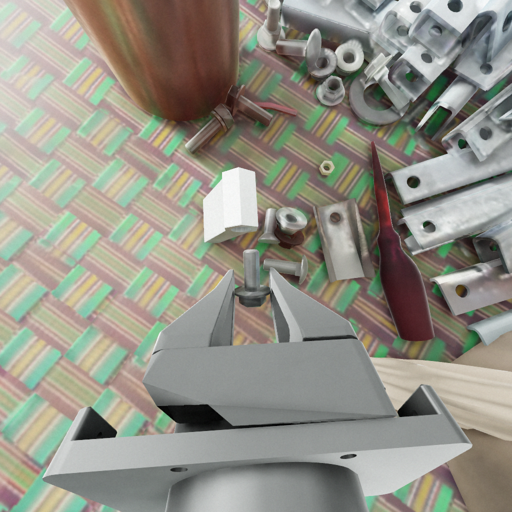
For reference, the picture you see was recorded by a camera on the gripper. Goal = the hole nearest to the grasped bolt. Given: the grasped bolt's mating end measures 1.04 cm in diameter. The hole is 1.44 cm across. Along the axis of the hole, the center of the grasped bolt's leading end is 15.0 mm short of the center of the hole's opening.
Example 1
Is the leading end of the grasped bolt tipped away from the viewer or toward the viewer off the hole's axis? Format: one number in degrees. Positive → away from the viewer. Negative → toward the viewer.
-15

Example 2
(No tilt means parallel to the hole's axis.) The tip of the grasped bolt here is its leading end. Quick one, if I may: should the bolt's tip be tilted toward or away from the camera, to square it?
Away

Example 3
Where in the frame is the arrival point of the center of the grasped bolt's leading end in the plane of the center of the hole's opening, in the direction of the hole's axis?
(249, 227)

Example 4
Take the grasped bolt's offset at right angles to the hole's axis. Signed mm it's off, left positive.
-5.7 mm

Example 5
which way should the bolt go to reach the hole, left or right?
left

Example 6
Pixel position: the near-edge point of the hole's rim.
(241, 227)

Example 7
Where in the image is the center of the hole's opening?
(241, 229)

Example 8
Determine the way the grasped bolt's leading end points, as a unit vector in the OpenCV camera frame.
[-0.03, -0.99, -0.15]

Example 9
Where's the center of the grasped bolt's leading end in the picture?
(251, 250)

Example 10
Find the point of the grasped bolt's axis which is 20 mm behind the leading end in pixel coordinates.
(252, 280)

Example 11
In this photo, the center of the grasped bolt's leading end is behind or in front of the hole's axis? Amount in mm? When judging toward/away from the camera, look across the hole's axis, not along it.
Unclear from this view: somewhere between 15.0 mm in front and 2.0 mm in front. I'd look again from closer, or from another side.

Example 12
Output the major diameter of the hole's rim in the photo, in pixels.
21 px

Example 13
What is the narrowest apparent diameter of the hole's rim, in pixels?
5 px

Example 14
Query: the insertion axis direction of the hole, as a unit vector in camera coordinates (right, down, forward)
[-0.06, -0.99, 0.11]

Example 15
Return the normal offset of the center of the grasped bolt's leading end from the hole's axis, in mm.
7.5 mm
